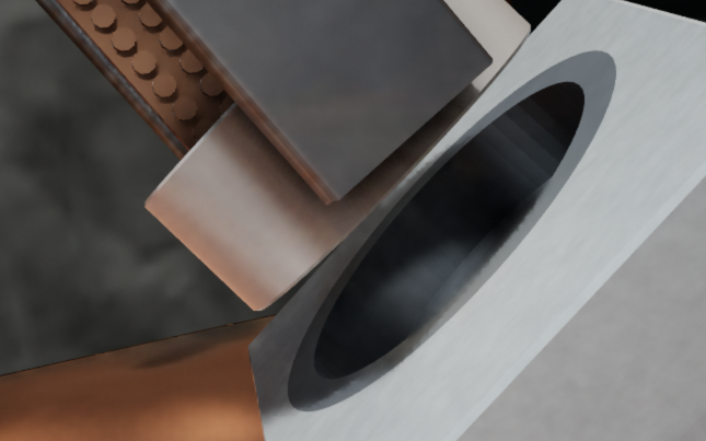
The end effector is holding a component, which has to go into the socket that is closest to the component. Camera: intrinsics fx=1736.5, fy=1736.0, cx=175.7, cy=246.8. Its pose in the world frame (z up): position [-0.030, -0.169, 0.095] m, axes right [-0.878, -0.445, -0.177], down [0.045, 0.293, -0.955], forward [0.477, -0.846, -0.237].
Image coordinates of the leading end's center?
[391, 170]
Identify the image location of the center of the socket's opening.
[443, 228]
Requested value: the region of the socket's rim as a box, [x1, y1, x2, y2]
[314, 82, 583, 378]
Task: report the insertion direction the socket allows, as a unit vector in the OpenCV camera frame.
[0.76, 0.64, 0.14]
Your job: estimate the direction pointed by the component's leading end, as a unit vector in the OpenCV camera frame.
[0.72, 0.69, 0.01]
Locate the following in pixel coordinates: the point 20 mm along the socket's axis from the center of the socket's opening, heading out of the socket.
[321, 121]
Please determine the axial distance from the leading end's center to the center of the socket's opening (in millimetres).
11.0
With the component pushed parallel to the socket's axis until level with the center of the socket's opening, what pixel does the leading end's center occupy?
[460, 231]
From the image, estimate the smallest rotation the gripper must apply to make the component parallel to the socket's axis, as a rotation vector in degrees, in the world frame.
[-7, -1, 5]
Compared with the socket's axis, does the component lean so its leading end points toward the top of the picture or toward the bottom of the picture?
down
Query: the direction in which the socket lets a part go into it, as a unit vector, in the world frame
[-0.57, -0.27, -0.78]
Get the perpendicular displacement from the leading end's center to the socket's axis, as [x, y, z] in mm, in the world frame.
[4.0, -5.4, -1.1]
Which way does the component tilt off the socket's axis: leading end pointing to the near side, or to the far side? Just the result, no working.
near side
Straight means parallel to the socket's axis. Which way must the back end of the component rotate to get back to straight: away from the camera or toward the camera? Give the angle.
Toward the camera, 8.0°
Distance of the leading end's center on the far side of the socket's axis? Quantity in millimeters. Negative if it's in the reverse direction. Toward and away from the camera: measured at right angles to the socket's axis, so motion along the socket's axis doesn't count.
-6.8
